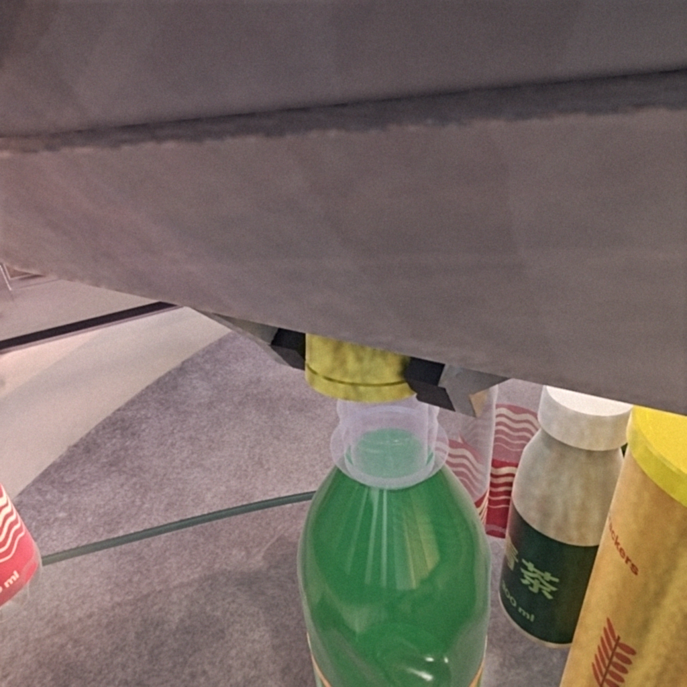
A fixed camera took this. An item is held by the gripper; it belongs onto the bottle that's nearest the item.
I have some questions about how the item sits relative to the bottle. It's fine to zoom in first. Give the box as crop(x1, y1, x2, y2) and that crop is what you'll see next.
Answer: crop(260, 270, 480, 490)
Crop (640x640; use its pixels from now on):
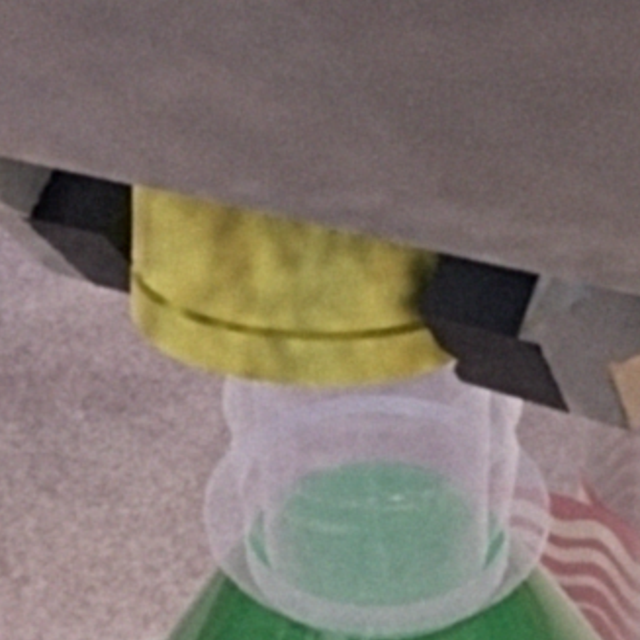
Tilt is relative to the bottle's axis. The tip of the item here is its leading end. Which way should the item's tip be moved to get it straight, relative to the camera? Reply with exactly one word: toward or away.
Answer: away
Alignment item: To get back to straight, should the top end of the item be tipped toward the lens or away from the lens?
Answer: The top end should be tipped 9° toward the lens.
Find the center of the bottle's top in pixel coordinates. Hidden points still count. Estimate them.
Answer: (368, 347)
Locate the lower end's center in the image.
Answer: (306, 308)
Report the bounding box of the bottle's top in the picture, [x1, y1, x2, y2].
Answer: [229, 277, 510, 433]
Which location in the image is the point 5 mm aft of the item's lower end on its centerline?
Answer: (308, 255)
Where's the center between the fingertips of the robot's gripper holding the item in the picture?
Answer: (357, 280)
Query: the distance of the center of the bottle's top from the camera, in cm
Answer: 11.7 cm
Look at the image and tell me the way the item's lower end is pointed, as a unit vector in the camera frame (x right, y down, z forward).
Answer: [-0.02, 0.95, 0.32]
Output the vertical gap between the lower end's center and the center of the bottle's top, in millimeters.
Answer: 4.7 mm
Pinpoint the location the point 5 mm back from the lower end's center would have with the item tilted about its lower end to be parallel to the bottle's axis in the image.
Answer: (303, 259)
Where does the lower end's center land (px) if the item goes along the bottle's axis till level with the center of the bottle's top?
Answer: (309, 352)
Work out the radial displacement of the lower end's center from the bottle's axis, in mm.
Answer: 5.4 mm
